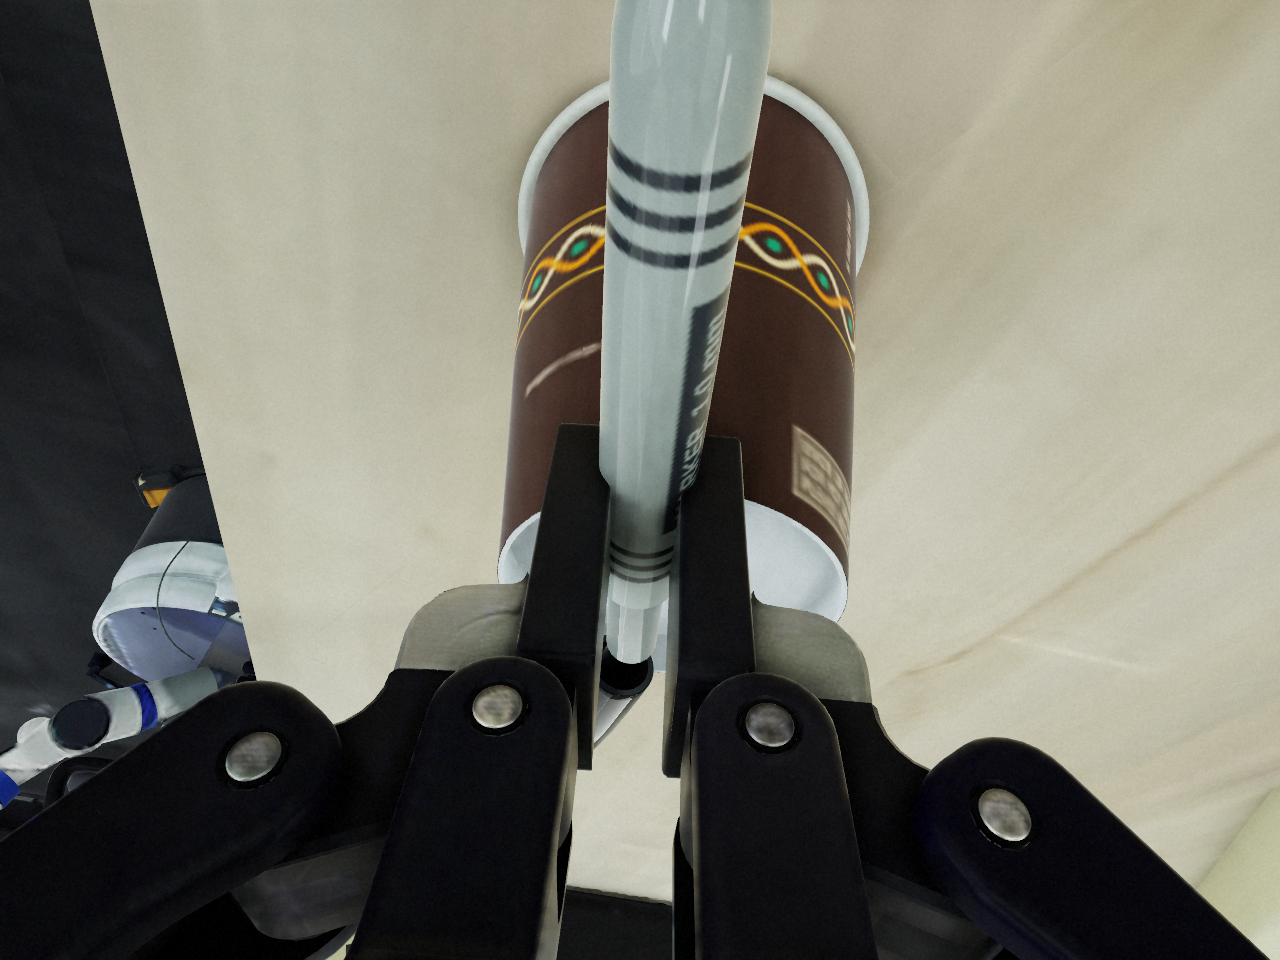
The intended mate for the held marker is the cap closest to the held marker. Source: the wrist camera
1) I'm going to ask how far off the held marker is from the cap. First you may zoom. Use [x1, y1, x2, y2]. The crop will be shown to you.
[540, 580, 750, 790]
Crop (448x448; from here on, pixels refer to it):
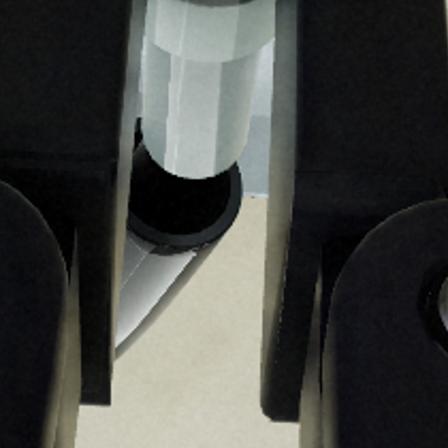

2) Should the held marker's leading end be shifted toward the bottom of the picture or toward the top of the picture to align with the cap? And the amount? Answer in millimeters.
Down, 1.6 mm

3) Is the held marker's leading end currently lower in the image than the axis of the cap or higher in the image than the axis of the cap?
Higher

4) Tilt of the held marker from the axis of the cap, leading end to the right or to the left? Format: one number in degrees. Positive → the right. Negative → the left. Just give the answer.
15

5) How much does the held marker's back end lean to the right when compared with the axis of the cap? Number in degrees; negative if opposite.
-15

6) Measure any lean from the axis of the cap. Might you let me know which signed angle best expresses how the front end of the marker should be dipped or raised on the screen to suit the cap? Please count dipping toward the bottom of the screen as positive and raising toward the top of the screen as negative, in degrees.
+4°

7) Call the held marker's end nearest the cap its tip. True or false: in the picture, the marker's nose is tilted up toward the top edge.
True
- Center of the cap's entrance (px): (174, 177)
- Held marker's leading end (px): (194, 127)
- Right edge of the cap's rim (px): (231, 185)
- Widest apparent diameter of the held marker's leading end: 107 px
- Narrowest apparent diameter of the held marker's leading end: 100 px
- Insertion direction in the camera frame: [-0.30, 0.59, 0.75]
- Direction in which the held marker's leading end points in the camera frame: [-0.05, 0.56, 0.83]
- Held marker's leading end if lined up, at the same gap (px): (196, 145)
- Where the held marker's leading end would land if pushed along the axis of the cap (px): (173, 160)
